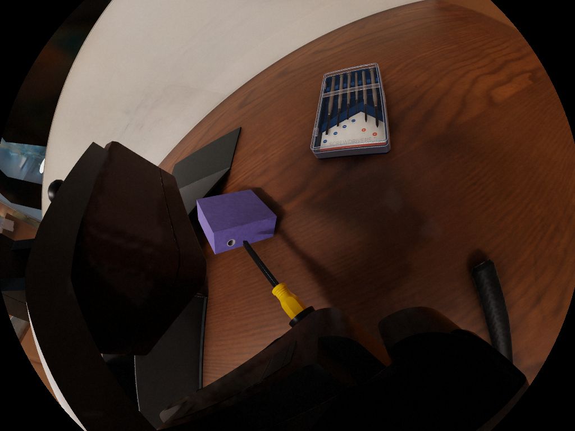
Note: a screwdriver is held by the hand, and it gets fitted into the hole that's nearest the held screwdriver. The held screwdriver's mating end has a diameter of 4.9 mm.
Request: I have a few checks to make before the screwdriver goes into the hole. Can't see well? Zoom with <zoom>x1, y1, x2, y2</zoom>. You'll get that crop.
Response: <zoom>200, 200, 300, 300</zoom>
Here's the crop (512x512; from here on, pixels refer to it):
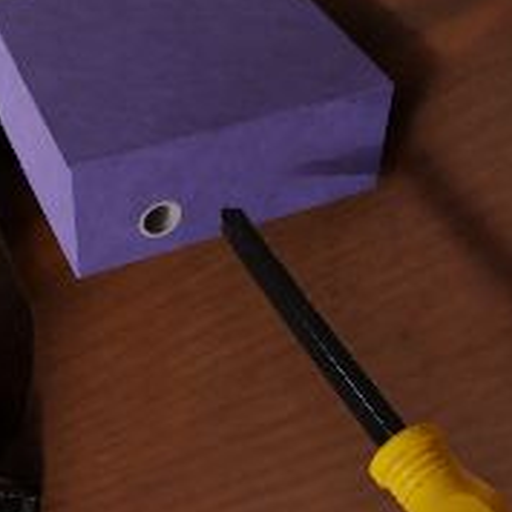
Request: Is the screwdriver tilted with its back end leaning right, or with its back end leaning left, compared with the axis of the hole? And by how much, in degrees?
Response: Right, 1°
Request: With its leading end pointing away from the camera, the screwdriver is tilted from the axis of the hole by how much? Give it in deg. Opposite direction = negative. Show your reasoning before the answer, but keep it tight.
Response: Leading end at [224, 210]
50 mm back along its center line: [415, 464]
If it were straight, that would be at [408, 462]
The difference has a component of 5.5 px away from the camera
At about 3.14 px/mm, that's 5.5 / 3.14 = 1.8 mm
Its back end leans asin(1.8 / 50) = 2° that way, so its leading end points toward the camera
Answer: -2
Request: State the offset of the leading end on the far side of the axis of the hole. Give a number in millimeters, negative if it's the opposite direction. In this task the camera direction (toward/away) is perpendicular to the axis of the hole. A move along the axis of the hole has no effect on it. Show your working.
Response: Leading end at [224, 210], hole at [160, 219]
Gap along the axis ≈ 8.7 mm
Pushed straight in, it lands at [199, 174]
Its miss has a component of 16.2 px toward the camera
Scale that way ≈ 4.31 px/mm
Offset = 16.2 / 4.31 = 3.8 mm
Answer: -3.8
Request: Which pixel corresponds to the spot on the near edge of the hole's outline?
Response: [153, 209]
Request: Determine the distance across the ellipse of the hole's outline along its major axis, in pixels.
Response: 37 px
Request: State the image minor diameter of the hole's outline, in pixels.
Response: 25 px
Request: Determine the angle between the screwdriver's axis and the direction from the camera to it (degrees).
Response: 52°
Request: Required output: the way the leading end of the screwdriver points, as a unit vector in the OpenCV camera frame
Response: [-0.59, -0.57, 0.58]
